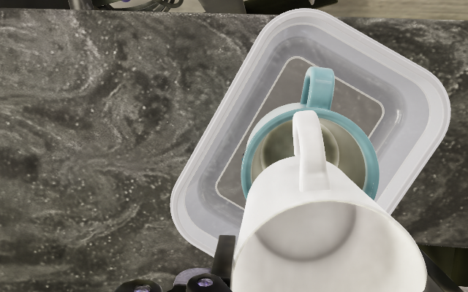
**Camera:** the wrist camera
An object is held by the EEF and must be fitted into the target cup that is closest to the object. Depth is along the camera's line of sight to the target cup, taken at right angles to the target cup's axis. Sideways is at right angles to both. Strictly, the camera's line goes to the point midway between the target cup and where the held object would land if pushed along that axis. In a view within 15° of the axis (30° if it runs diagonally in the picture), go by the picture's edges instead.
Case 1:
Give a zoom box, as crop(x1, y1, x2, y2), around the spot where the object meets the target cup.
crop(188, 12, 468, 292)
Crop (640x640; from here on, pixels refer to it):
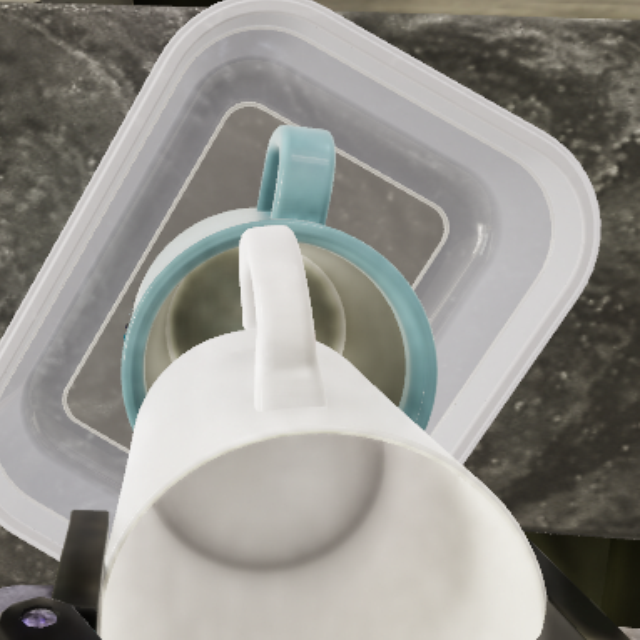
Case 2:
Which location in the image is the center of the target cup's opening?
(276, 376)
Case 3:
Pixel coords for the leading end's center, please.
(258, 451)
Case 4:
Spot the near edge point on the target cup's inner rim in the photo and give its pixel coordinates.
(229, 241)
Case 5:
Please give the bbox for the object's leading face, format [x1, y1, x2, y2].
[133, 329, 387, 566]
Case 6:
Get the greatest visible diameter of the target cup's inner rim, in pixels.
292
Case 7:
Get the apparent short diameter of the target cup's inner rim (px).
277
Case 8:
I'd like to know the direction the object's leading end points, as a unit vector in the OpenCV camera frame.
[0.07, -0.20, 0.98]
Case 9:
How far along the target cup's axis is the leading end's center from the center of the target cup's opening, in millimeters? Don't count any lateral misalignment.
Can't tell exactly when looking along the axis: probably 0 to 21 mm. A side view would settle it.
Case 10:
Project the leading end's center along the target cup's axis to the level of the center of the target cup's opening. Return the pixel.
(257, 445)
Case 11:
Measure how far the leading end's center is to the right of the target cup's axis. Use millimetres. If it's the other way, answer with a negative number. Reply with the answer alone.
-10.9
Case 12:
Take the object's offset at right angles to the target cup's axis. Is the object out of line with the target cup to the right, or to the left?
left
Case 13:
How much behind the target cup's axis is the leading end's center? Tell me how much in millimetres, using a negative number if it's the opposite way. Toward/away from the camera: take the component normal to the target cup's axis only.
+16.0
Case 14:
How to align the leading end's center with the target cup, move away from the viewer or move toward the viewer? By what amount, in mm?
16.0 mm toward
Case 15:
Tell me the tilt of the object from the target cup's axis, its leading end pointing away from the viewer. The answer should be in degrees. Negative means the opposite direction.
-4.2
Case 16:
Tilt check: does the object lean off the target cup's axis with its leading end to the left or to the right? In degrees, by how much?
0.5° left
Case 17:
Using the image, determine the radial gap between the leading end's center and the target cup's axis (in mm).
19.3
